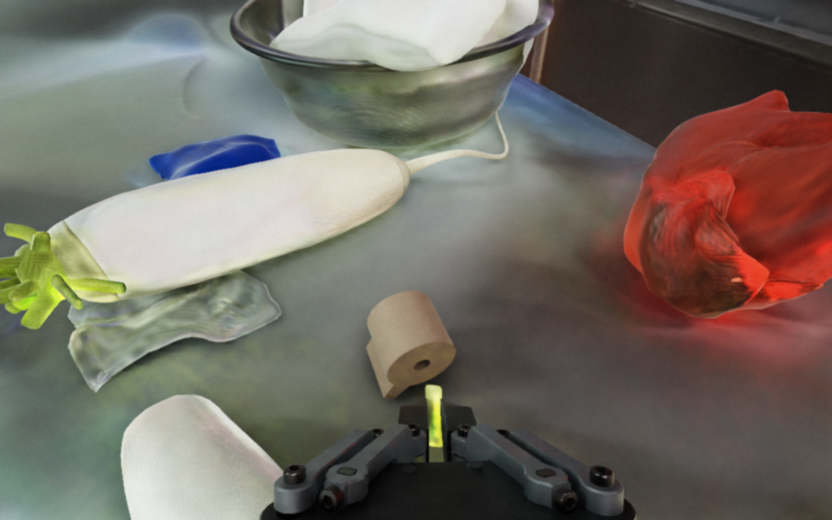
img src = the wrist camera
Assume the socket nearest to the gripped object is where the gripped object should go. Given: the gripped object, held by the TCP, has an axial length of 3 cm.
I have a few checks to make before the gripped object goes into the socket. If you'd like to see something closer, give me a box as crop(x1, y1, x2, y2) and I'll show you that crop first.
crop(330, 310, 480, 460)
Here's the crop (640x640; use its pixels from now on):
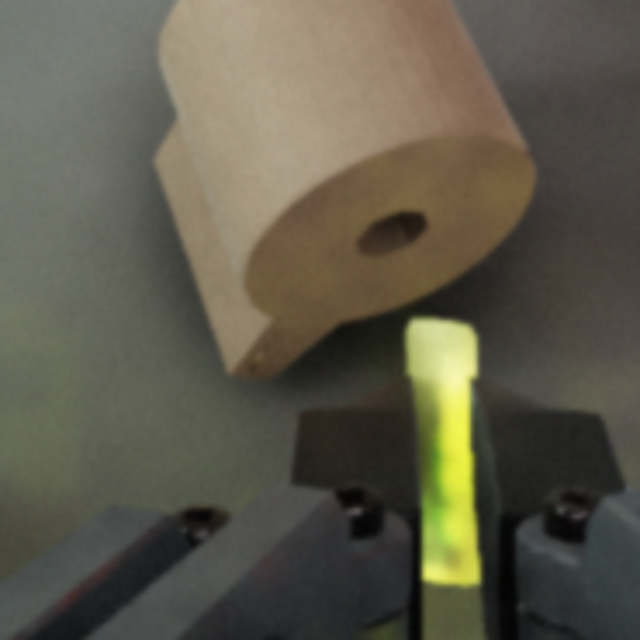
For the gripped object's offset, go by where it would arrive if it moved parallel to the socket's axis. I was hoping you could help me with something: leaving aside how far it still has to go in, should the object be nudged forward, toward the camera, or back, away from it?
back
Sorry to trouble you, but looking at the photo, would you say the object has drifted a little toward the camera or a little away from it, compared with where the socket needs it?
toward
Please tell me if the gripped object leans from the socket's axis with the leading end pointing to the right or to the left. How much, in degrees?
right, 23.0°
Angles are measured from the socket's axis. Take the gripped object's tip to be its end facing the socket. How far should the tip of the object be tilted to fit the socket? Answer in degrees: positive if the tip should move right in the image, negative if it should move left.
-23.0°
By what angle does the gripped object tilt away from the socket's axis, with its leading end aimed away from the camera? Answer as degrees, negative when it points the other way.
-10.8
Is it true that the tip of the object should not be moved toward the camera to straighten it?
Yes
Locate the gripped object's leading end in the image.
[439, 318]
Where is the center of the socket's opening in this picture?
[392, 233]
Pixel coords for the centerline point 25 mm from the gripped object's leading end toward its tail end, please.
[444, 539]
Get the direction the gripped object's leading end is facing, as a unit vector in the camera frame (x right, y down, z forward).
[0.00, -0.87, 0.49]
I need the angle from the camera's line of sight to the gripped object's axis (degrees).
77.1°
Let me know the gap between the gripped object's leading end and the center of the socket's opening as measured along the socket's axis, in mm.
16.2 mm
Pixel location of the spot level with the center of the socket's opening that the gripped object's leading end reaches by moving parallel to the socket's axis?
[390, 209]
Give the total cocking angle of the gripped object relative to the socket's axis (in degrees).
25.3°
